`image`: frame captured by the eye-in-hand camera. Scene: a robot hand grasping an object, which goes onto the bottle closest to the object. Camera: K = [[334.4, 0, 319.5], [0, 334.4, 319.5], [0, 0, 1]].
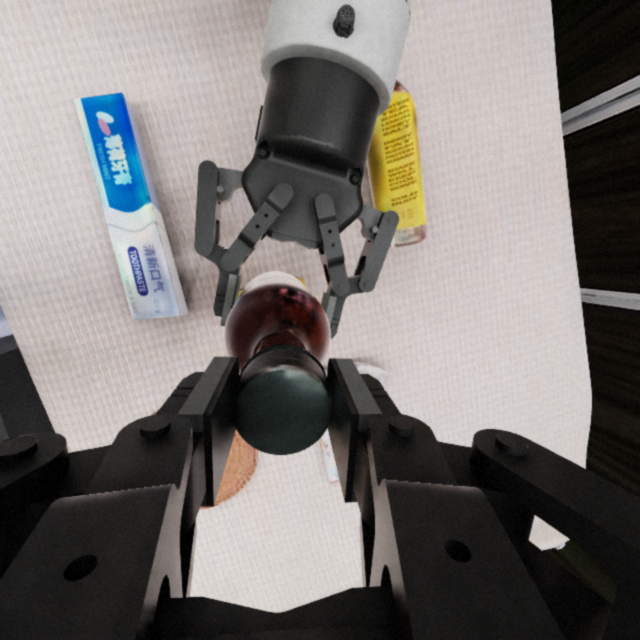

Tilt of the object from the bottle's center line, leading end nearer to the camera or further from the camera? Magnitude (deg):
nearer, 6°
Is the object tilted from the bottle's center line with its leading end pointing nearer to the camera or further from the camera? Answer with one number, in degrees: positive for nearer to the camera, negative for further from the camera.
6
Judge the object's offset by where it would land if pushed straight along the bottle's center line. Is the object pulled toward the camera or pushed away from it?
pulled
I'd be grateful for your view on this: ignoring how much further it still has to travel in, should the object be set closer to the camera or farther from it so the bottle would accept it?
farther
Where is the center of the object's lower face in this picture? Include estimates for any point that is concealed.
(283, 385)
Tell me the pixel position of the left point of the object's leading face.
(238, 388)
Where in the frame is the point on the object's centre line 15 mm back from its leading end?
(283, 409)
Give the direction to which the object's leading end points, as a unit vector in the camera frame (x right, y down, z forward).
[-0.10, -0.28, 0.96]
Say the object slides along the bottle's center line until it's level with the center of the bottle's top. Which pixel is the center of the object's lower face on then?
(281, 359)
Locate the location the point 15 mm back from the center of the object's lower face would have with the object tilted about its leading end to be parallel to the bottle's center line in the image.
(284, 404)
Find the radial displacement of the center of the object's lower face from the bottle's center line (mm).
4 mm
